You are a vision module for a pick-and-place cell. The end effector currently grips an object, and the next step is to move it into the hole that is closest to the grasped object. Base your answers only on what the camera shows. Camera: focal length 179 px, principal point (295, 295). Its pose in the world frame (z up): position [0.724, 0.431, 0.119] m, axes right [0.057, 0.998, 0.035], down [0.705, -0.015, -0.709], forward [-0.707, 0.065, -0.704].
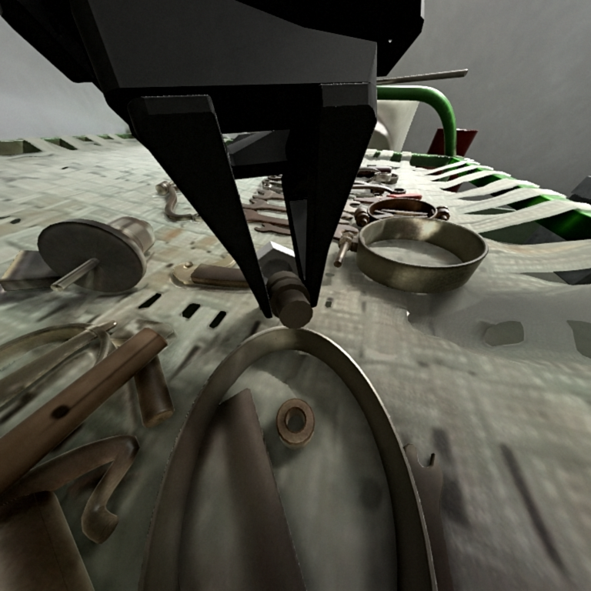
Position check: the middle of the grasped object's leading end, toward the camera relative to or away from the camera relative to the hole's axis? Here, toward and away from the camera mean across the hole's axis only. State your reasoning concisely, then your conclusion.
Leading end at (283, 287), hole at (277, 274)
Gap along the axis ≈ 32.7 mm
Pushed straight in, it lands at (276, 269)
Its miss has a component of 5.1 px toward the camera
Scale that way ≈ 1.24 px/mm
Offset = 5.1 / 1.24 = 4.1 mm
Answer: Toward
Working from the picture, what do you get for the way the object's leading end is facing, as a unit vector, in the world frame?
[-0.95, -0.18, -0.27]
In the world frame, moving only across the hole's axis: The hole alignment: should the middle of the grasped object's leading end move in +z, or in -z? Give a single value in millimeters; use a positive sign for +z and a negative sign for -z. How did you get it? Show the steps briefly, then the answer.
Move right ≈ -0.9 mm, along [-0.23, 0.94, 0.25]
Move away from the camera ≈ 4.1 mm, along [0.22, 0.30, -0.93]
z: -0.9 × 0.25 + 4.1 × -0.93 = -4.0 mm
Answer: -4.0
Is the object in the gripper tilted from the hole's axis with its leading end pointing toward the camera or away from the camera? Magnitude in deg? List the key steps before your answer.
If it were straight, the object would be seen about 28° from end-on
It's seen about 28° from end-on
Its tail end leans 28 - 28 = 0°
Answer: 0 deg
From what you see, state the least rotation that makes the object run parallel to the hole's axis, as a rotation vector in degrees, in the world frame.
[0, 0, -1]
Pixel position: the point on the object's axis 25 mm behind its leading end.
(293, 310)
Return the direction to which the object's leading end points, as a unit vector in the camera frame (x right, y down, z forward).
[-0.25, -0.47, 0.85]
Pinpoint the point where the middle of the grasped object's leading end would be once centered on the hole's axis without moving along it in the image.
(284, 294)
